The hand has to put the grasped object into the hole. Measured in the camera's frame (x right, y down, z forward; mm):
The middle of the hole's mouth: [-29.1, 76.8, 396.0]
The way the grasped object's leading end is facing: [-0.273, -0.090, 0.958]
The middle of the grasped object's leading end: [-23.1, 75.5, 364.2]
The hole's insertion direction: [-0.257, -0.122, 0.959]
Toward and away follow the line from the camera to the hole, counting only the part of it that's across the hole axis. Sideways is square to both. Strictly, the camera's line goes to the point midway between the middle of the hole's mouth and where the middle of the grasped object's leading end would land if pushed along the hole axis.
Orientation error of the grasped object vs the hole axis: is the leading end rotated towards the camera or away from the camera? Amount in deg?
1.1° away

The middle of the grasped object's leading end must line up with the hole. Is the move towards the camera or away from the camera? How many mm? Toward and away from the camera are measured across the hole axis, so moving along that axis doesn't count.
6 mm away

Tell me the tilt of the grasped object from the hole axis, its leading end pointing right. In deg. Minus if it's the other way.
-1.7
